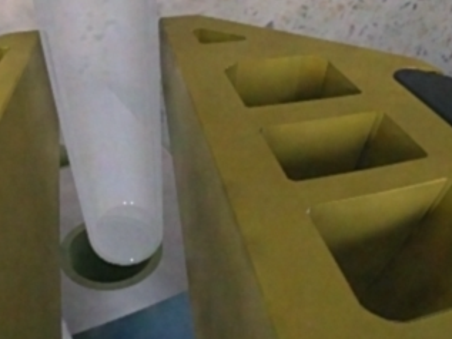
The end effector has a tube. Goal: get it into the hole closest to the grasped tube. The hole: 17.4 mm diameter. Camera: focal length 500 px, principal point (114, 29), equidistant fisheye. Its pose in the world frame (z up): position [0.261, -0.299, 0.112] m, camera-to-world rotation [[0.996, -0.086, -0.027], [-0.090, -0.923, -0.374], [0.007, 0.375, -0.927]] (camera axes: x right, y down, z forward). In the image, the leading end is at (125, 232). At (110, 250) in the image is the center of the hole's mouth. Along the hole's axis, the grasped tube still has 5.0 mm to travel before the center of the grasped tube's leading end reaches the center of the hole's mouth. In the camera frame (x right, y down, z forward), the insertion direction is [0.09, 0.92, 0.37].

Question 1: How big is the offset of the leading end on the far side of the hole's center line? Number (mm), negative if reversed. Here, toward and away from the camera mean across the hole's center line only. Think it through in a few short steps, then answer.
Leading end at (125, 232), hole at (110, 250)
Gap along the axis ≈ 5.0 mm
Pushed straight in, it lands at (127, 249)
Its miss has a component of 1.1 px nearer to the camera
Scale that way ≈ 3.51 px/mm
Offset = 1.1 / 3.51 = 0.3 mm
Answer: -0.3
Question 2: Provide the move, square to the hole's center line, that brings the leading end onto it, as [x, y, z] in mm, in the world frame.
[-3.6, 0.0, 0.0]
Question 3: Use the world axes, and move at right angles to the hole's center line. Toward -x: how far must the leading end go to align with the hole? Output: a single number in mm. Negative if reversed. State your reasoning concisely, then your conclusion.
Move to the right ≈ -3.6 mm, along [1.00, 0.00, -0.08]
Move further from the camera ≈ 0.3 mm, along [-0.08, 0.00, -1.00]
x: -3.6 × 1.0 + 0.3 × -0.08 = -3.6 mm
Answer: 3.6
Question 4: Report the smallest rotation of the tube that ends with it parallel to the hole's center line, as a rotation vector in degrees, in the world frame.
[-15, 0, 0]
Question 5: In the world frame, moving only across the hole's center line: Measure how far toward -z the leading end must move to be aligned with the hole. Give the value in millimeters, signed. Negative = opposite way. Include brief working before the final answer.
Move to the right ≈ -3.6 mm, along [1.00, 0.00, -0.08]
Move further from the camera ≈ 0.3 mm, along [-0.08, 0.00, -1.00]
z: -3.6 × -0.08 + 0.3 × -1.0 = 0.0 mm
Answer: 0.0
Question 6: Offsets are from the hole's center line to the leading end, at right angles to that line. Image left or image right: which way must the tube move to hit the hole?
Image left
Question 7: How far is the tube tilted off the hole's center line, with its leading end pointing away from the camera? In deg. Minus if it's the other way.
15
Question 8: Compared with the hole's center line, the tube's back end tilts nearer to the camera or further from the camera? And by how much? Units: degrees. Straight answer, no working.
nearer, 15 degrees
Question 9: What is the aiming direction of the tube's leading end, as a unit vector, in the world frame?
[0.00, -0.96, -0.27]
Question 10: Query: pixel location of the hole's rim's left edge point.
(67, 255)
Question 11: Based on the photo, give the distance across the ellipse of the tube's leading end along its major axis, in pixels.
74 px
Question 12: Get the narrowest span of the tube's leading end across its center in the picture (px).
62 px
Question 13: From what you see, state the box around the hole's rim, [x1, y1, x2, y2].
[67, 221, 153, 283]
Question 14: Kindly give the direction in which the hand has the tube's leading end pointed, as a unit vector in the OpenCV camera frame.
[0.08, 0.79, 0.61]
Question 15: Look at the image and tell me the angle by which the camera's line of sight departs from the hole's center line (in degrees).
43 degrees
